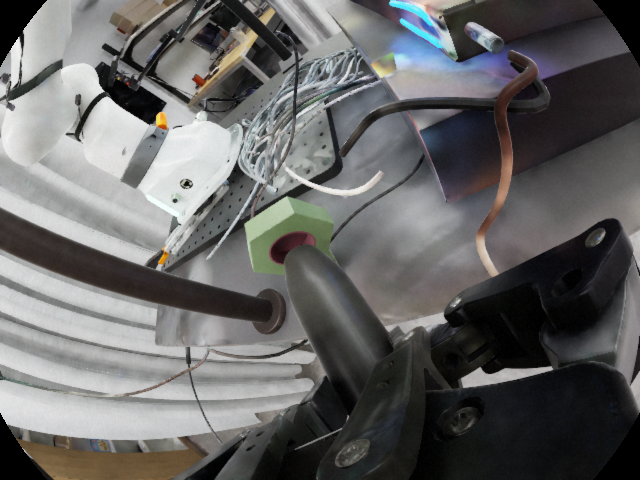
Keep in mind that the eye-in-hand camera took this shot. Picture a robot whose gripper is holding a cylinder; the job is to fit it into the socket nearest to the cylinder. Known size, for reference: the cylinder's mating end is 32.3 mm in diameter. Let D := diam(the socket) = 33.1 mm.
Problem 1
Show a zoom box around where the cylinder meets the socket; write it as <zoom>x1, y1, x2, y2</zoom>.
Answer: <zoom>190, 160, 480, 450</zoom>
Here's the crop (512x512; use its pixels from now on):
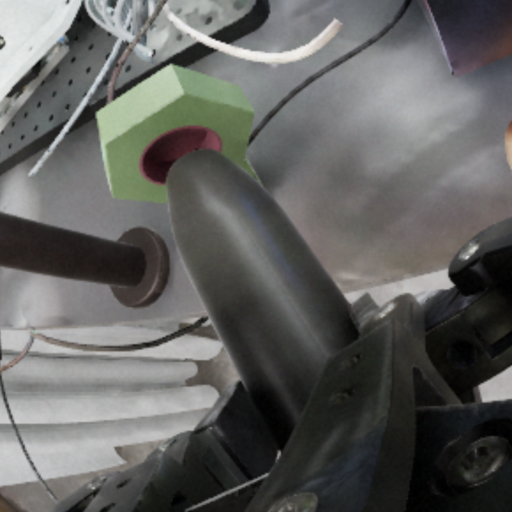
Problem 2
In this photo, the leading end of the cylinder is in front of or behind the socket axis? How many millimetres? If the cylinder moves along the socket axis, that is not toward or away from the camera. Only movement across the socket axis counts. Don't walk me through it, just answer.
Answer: in front, 2 mm
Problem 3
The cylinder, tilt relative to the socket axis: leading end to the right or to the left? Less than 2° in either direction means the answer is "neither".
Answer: left
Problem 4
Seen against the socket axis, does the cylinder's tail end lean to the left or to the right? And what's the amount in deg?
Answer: right, 5.0°
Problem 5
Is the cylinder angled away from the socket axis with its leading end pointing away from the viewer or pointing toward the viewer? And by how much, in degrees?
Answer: away, 4.4°
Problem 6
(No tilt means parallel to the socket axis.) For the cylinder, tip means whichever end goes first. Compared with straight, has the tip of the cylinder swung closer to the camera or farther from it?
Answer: farther
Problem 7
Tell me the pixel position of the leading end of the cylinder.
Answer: x=195, y=171
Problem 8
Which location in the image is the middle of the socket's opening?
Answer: x=181, y=157
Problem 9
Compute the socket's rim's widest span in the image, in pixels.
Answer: 80 px
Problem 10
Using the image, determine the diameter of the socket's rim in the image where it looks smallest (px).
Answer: 50 px
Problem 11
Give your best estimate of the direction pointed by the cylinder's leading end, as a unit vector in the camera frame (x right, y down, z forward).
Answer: [-0.43, -0.63, 0.64]
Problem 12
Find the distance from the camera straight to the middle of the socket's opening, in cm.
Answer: 17.7 cm
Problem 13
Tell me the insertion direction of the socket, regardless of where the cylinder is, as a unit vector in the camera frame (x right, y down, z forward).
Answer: [-0.37, -0.71, 0.60]
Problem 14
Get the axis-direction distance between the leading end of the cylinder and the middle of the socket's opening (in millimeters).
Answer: 10 mm
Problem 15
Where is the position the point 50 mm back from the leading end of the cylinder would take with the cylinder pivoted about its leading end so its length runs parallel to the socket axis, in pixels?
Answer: x=245, y=286
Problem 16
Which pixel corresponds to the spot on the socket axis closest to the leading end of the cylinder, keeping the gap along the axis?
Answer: x=189, y=177
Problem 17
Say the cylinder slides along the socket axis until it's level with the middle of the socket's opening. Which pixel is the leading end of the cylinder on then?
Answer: x=186, y=151
